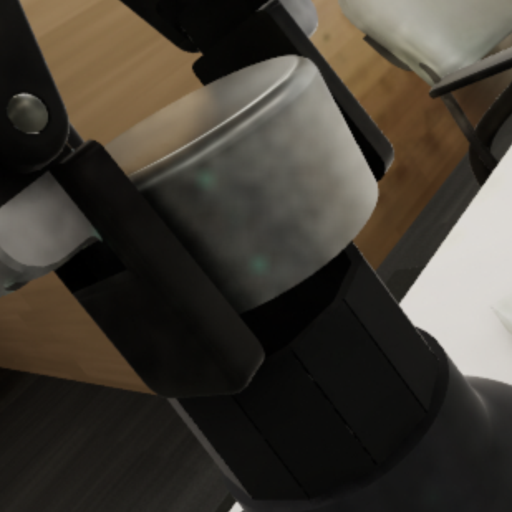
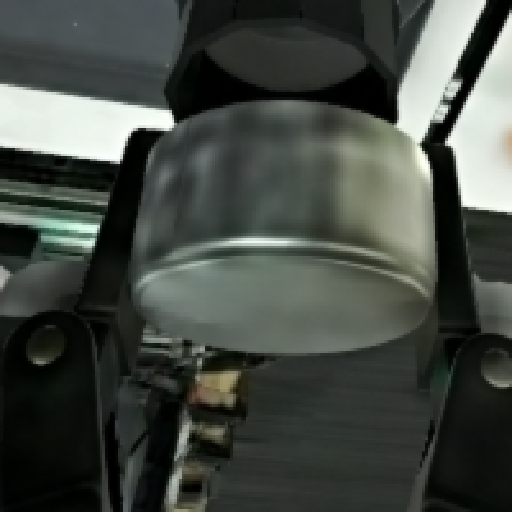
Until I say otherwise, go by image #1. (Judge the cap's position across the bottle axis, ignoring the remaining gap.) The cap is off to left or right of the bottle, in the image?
Right

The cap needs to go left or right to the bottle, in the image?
Left

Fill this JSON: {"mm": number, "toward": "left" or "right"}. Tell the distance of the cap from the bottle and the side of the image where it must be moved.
{"mm": 5, "toward": "left"}

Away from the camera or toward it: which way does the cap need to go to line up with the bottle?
away

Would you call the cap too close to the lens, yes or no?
Yes

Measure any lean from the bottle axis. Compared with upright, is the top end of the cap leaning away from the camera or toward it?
toward

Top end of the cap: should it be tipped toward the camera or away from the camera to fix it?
away

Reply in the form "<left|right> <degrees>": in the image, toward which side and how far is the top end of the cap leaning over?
right 6.2
